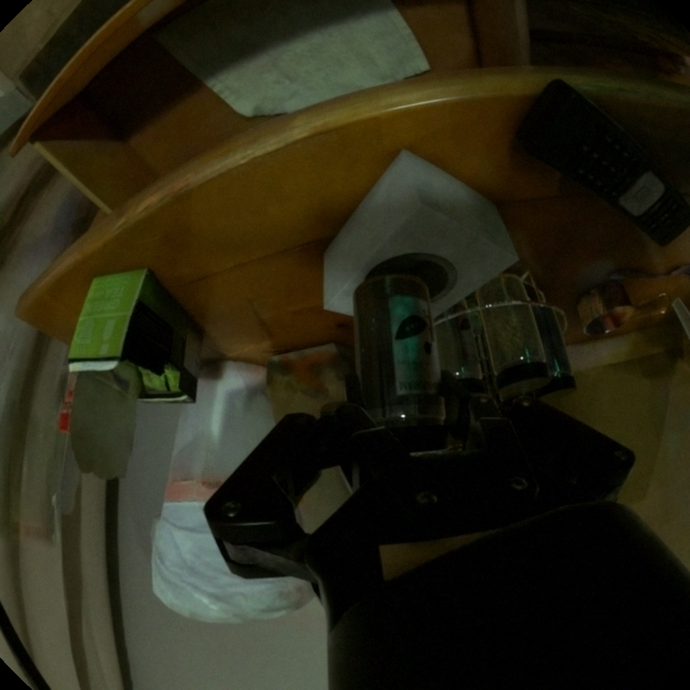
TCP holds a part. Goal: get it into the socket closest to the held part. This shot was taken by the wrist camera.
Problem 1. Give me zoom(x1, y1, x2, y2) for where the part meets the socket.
zoom(240, 210, 570, 540)
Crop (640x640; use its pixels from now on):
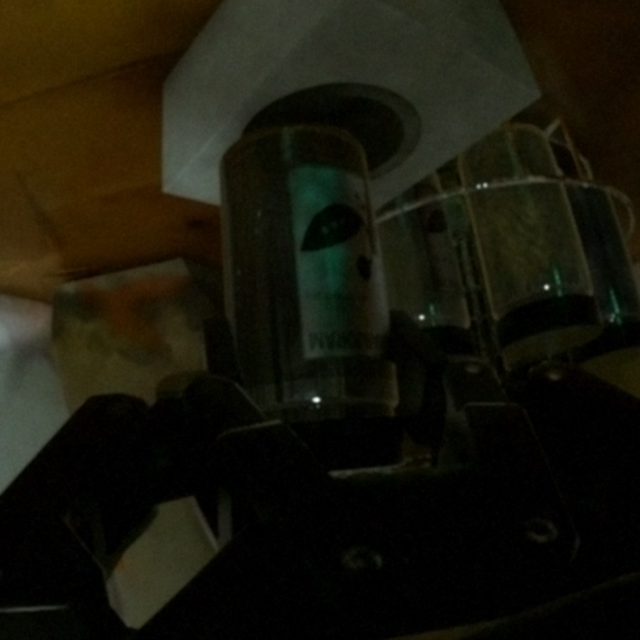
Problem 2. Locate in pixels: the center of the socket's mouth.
(331, 143)
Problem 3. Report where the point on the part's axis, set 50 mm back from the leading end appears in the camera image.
(307, 322)
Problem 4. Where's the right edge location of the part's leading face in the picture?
(363, 150)
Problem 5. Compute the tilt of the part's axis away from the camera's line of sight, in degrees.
61 deg
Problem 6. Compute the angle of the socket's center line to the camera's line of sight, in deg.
56 deg
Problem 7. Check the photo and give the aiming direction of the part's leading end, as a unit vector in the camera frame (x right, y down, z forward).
[-0.04, -0.93, 0.35]
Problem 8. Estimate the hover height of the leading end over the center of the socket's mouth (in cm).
0.8 cm
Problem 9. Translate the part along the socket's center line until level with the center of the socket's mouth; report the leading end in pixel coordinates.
(288, 136)
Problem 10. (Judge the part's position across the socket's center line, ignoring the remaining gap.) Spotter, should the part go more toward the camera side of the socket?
No
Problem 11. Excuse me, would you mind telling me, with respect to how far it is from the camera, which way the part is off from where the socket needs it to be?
Too near the camera
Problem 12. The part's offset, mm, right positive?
-13 mm
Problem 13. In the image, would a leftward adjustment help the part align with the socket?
No
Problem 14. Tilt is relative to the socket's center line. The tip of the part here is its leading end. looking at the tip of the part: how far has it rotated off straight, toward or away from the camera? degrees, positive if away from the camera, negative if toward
-4°
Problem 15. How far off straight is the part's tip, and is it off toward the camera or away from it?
4°, toward the camera
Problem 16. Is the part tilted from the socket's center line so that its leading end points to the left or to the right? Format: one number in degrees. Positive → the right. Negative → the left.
+1
